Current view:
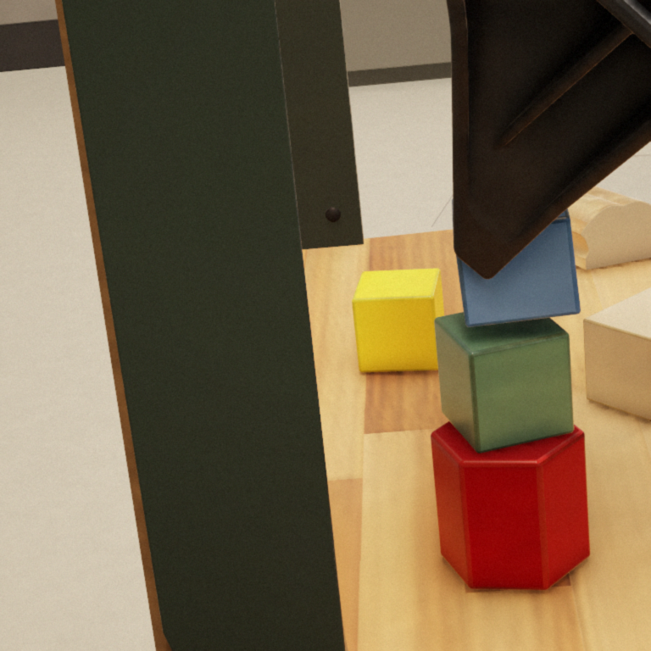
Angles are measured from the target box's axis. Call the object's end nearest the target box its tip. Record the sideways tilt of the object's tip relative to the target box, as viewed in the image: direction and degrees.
Right, 3°

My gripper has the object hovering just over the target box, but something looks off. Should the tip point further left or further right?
Further left.

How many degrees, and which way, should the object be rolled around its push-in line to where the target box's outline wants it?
19° counterclockwise.

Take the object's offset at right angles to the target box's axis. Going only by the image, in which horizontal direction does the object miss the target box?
Rightward

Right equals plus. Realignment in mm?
-6.0 mm

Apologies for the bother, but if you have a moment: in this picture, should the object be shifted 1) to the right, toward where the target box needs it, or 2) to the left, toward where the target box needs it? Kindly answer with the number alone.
2

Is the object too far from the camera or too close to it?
Too far from the camera, by 2.0 mm.

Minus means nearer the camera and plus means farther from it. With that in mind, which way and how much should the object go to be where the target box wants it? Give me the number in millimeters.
-2.0 mm

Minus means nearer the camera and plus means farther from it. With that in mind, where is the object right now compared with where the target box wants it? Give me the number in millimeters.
+2.0 mm
